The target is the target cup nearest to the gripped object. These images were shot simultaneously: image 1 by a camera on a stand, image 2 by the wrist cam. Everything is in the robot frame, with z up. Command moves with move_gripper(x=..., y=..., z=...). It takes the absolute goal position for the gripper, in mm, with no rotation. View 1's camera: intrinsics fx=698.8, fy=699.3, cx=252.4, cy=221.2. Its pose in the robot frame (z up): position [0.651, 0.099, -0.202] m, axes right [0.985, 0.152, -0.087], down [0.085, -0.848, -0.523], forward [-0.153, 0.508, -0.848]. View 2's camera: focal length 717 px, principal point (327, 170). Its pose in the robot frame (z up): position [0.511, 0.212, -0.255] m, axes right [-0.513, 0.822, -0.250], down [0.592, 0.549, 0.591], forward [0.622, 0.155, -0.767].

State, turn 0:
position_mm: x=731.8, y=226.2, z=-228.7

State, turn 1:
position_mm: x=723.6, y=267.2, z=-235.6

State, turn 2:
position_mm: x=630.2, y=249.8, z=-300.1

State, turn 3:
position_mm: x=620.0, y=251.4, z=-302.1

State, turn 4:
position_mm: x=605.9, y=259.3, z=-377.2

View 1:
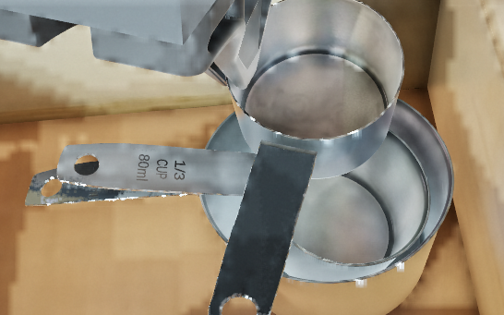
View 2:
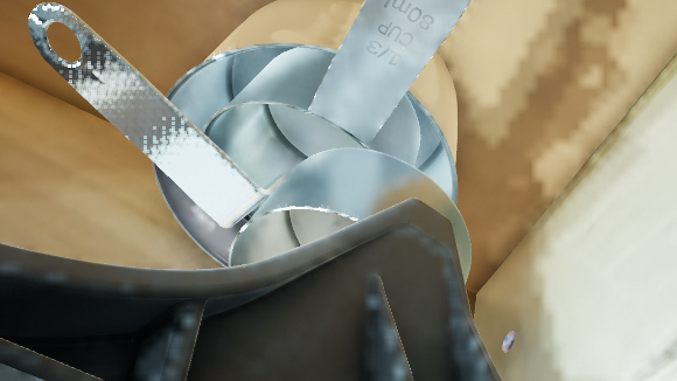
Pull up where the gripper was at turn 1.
x=723.6, y=267.2, z=-235.6
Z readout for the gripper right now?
-377.2 mm
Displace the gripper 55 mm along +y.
move_gripper(x=605.9, y=314.3, z=-377.2)
